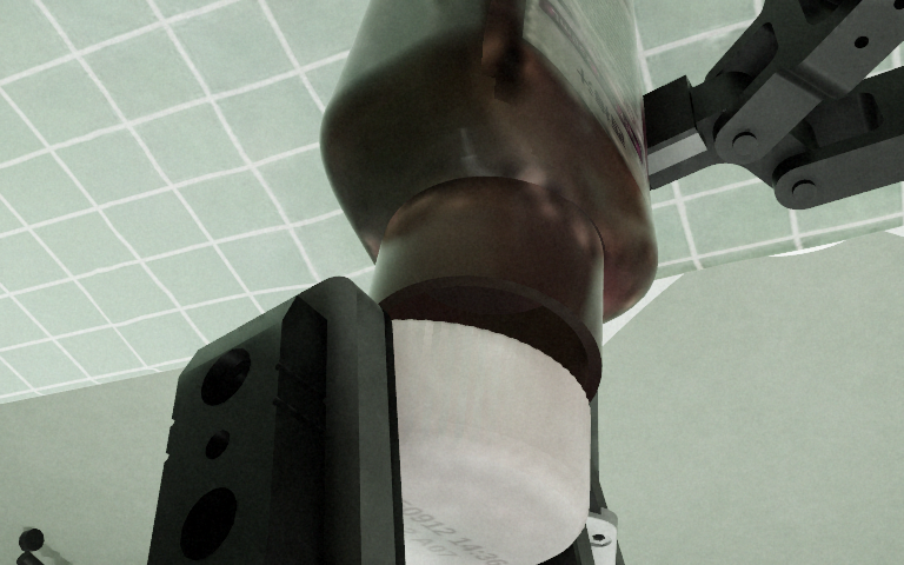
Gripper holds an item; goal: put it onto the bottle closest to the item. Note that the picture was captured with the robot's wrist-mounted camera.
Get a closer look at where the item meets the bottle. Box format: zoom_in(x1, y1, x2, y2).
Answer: zoom_in(180, 15, 730, 565)
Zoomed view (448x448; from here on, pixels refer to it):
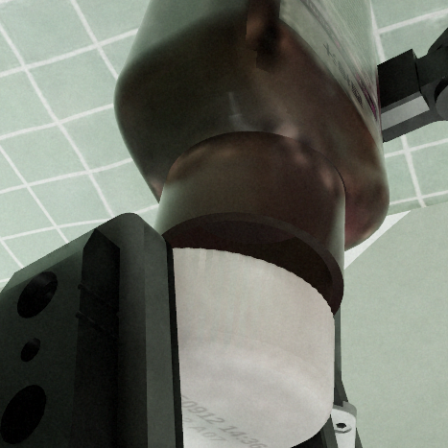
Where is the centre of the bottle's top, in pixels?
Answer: [241, 287]
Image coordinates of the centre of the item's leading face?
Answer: [205, 319]
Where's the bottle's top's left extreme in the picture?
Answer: [140, 272]
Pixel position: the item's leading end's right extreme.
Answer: [332, 333]
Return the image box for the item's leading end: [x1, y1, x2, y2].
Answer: [79, 246, 333, 374]
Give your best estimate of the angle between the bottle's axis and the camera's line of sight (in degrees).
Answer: 49
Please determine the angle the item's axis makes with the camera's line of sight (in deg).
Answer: 61
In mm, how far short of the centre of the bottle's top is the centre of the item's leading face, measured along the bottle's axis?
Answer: 7.5 mm
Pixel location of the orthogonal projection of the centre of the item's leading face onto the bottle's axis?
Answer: [237, 321]
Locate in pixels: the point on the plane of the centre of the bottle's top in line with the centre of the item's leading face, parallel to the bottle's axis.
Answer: [211, 285]
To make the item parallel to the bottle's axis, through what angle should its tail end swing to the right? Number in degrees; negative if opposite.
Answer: -2
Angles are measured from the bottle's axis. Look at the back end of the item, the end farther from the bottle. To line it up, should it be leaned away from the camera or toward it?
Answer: Toward it
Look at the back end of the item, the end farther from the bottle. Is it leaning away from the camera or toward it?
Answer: Away
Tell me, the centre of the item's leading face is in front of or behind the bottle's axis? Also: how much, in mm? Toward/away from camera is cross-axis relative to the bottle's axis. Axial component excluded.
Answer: 0.6 mm behind
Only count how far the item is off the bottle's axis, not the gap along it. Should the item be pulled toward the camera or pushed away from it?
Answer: pulled
